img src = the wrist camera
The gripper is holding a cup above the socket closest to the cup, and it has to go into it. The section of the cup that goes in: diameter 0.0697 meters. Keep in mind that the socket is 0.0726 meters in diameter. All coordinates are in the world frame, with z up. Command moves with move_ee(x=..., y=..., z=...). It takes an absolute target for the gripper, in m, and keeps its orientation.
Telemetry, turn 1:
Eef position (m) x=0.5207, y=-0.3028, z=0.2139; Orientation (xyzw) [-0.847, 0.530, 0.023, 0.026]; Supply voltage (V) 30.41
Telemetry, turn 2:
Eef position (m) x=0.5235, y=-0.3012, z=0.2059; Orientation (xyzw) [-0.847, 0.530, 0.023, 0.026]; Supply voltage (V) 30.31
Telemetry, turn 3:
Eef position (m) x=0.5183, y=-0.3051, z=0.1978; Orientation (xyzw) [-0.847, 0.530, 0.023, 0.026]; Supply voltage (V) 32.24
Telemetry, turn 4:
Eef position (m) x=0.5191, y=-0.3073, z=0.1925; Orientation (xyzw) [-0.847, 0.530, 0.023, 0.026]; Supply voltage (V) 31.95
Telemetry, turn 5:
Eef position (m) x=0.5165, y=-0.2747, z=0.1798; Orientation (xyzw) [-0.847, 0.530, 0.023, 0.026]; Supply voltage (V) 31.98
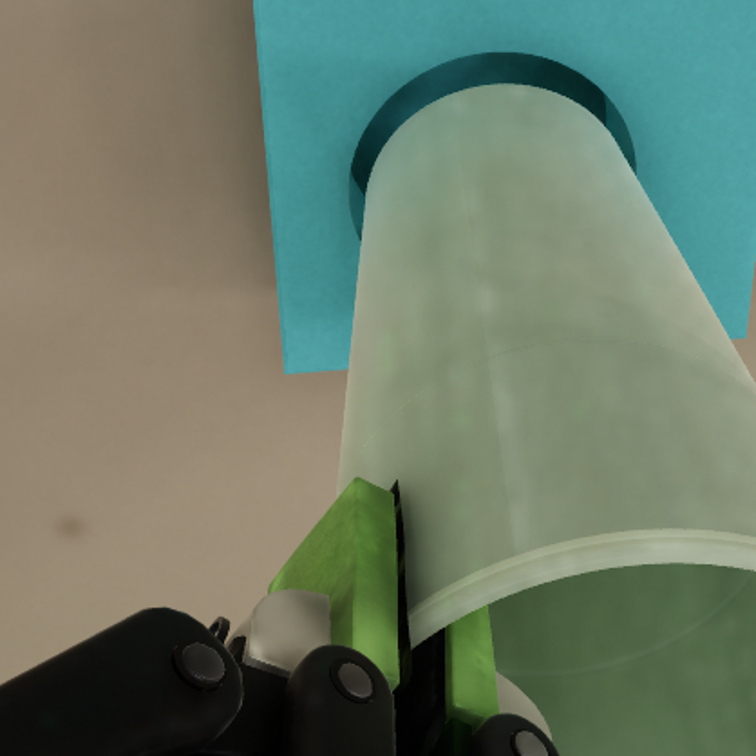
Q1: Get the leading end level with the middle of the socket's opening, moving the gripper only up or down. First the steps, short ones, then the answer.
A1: Now at x=0.5165, y=-0.2747, z=0.1798
Move by x=0.0000, y=0.0000, z=-0.0046
x: 0.5165 + 0.0000 = 0.5165
y: -0.2747 + 0.0000 = -0.2747
z: 0.1798 - 0.0046 = 0.1752
Answer: move_ee(x=0.5165, y=-0.2747, z=0.1752)
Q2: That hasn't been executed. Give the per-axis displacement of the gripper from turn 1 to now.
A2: x=-0.0042, y=0.0281, z=-0.0341
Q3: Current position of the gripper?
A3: x=0.5165, y=-0.2747, z=0.1798
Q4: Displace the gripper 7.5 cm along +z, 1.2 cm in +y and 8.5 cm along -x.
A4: move_ee(x=0.4315, y=-0.2627, z=0.2548)
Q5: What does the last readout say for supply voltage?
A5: 31.98 V
